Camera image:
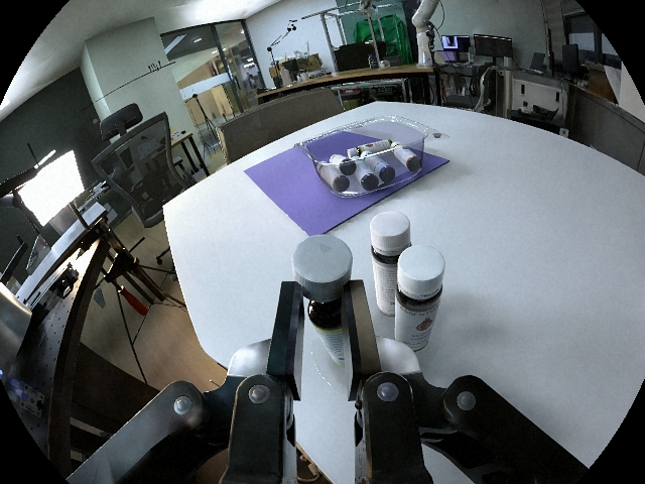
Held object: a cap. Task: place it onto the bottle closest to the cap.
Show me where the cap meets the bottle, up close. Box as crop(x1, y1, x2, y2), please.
crop(270, 220, 390, 340)
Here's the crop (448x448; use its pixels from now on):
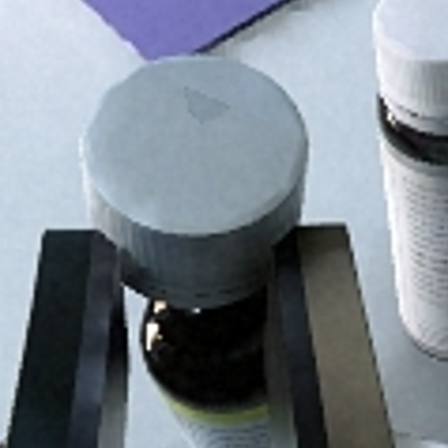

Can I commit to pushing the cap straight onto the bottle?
Not yet. Swing the cap's top 10 degrees to the left and 12 degrees away from the viewer, pivoting on its lower end. Shift the cap 0.9 mm to the left and 3.6 mm away from the viewer. Then push it straight on.

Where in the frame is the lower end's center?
[195, 216]

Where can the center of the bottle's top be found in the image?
[212, 284]

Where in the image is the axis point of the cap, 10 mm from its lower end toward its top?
[194, 160]

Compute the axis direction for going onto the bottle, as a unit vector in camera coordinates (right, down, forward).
[0.23, 0.73, 0.65]

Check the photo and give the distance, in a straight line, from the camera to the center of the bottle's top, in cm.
10.8 cm

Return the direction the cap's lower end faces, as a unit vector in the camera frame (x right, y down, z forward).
[0.00, 0.65, 0.76]

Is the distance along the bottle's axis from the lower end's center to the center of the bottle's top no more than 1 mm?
No

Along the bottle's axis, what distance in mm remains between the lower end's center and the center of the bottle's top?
16.5 mm

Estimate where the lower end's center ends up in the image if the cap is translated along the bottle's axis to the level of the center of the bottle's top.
[228, 303]

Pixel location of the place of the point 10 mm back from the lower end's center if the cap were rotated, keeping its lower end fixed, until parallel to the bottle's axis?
[170, 150]
